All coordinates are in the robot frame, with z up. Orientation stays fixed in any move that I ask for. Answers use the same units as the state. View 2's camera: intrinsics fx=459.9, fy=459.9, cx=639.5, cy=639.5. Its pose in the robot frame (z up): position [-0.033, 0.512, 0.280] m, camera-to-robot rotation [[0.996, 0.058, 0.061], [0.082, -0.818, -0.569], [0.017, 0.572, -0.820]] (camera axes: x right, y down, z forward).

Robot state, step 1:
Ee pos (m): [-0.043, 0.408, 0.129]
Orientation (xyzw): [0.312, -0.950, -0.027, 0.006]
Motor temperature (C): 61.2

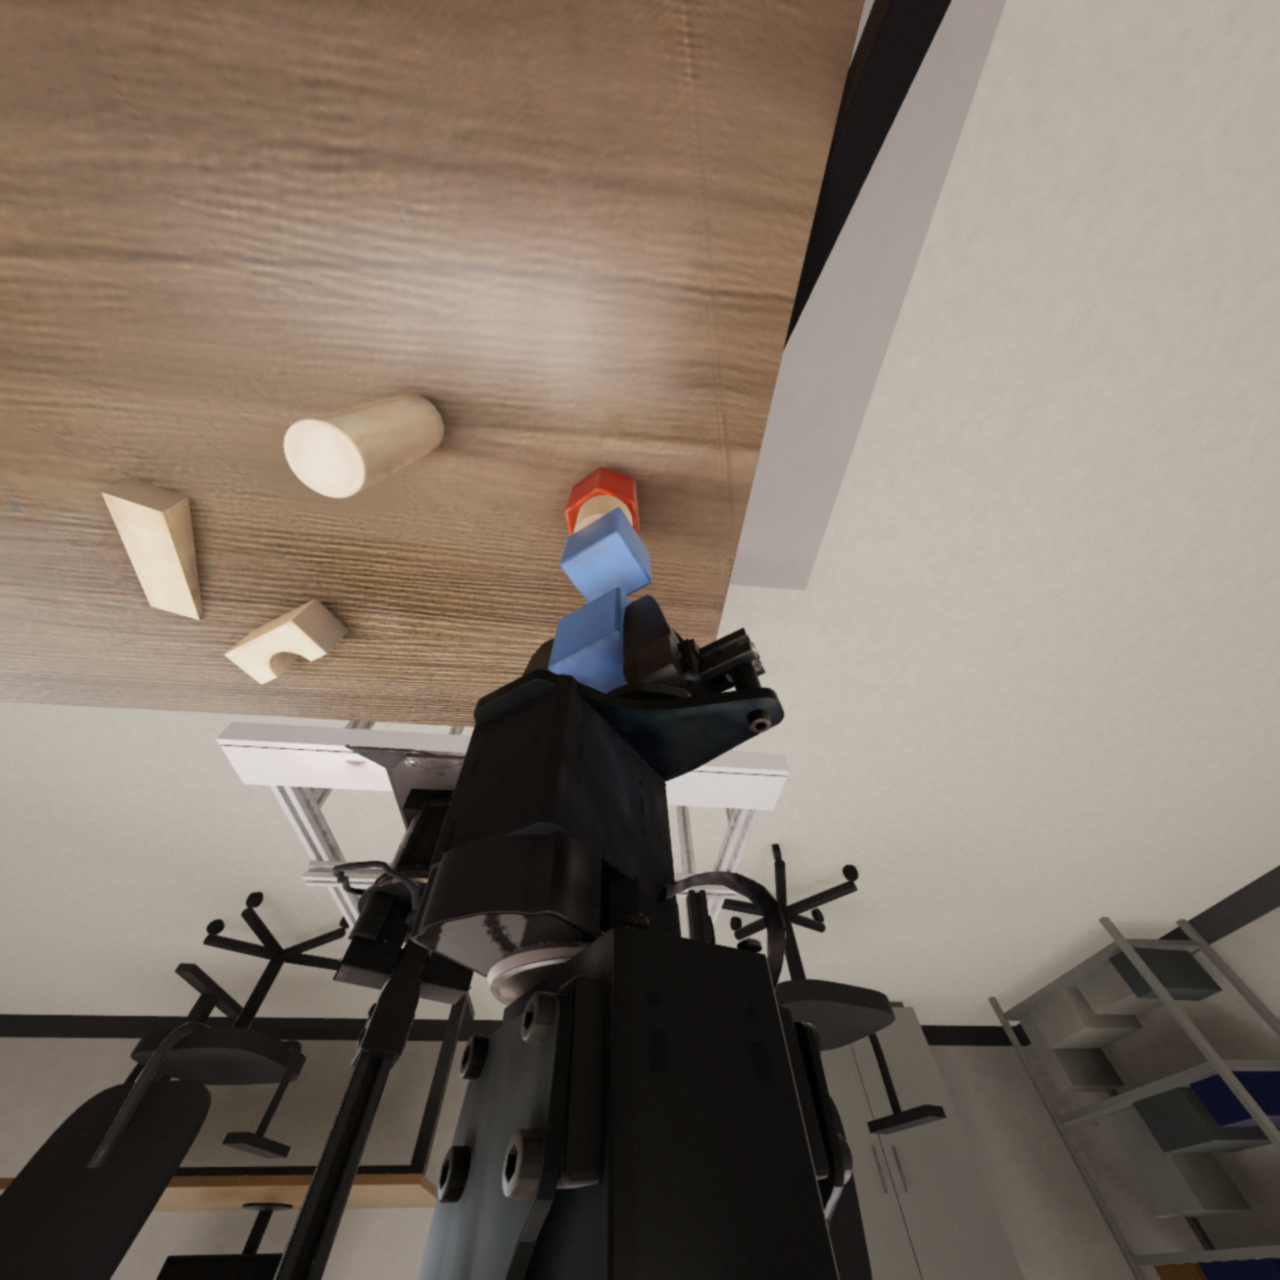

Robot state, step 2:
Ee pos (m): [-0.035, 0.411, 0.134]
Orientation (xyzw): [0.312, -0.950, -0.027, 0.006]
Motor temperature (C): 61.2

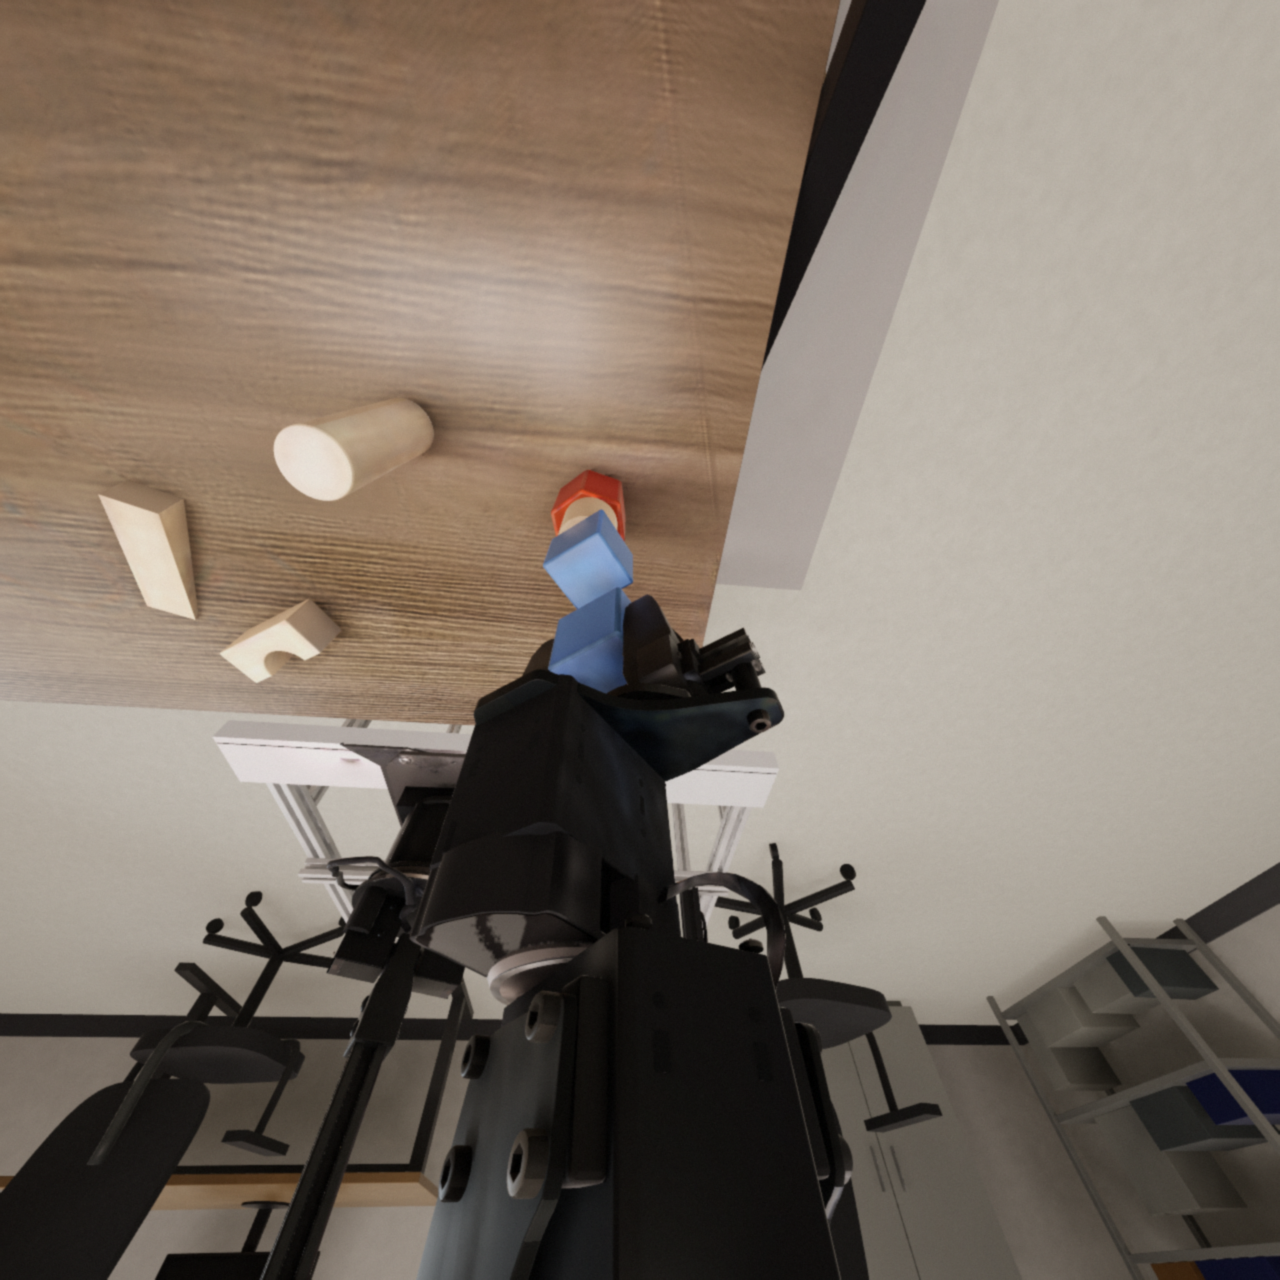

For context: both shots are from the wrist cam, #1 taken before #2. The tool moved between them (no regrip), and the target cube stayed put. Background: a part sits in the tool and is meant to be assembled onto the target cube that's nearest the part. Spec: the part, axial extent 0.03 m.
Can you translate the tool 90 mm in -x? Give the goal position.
[-0.125, 0.411, 0.134]
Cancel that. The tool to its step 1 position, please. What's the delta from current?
[-0.008, -0.003, -0.005]
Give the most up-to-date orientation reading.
[0.312, -0.950, -0.027, 0.006]
